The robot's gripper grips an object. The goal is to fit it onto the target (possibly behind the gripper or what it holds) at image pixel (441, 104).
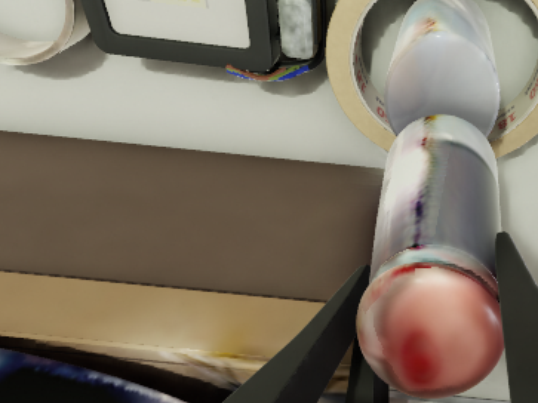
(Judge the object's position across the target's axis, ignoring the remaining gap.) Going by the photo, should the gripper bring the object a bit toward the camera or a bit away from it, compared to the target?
A bit toward the camera, 26.1 mm.
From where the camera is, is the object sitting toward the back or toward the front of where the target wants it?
back
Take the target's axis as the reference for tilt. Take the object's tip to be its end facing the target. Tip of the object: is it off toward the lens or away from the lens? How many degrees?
Away from the lens, 4°
